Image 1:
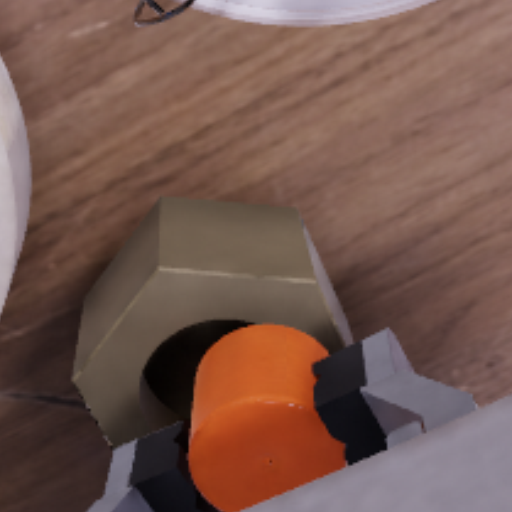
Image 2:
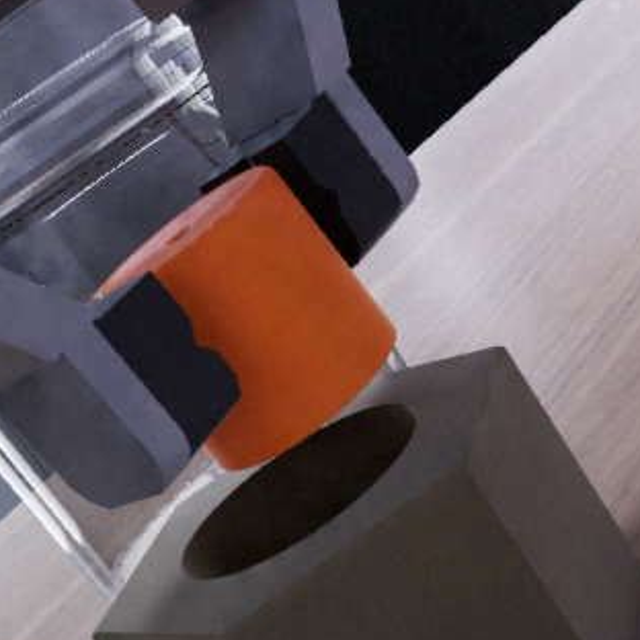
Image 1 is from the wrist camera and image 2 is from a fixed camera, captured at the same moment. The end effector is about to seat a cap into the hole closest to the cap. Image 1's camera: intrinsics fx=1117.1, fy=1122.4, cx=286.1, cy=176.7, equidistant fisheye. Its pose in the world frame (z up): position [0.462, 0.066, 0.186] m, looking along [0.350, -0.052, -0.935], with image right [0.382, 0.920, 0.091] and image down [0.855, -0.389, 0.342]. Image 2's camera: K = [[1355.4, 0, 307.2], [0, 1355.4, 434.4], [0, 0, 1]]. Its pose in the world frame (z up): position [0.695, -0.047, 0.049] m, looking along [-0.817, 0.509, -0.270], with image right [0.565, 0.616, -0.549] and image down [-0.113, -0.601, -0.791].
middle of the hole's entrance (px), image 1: (223, 394)
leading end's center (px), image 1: (267, 387)
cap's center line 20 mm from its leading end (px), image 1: (267, 449)
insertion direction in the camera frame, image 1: [-0.09, -0.34, 0.94]
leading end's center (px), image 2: (305, 395)
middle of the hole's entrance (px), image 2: (297, 487)
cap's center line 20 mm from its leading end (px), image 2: (200, 264)
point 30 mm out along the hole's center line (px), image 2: (145, 273)
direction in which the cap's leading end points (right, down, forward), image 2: [0.60, 0.74, 0.30]
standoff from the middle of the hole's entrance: 6.8 mm
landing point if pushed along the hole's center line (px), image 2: (336, 440)
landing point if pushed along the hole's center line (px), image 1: (264, 368)
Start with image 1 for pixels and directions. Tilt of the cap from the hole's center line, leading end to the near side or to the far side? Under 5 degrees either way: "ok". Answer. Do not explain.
ok
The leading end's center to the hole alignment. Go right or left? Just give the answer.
left
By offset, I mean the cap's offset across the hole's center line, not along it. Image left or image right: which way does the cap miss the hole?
Image right
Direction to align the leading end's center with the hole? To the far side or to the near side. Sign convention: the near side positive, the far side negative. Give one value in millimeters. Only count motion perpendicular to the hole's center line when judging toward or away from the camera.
-4.6
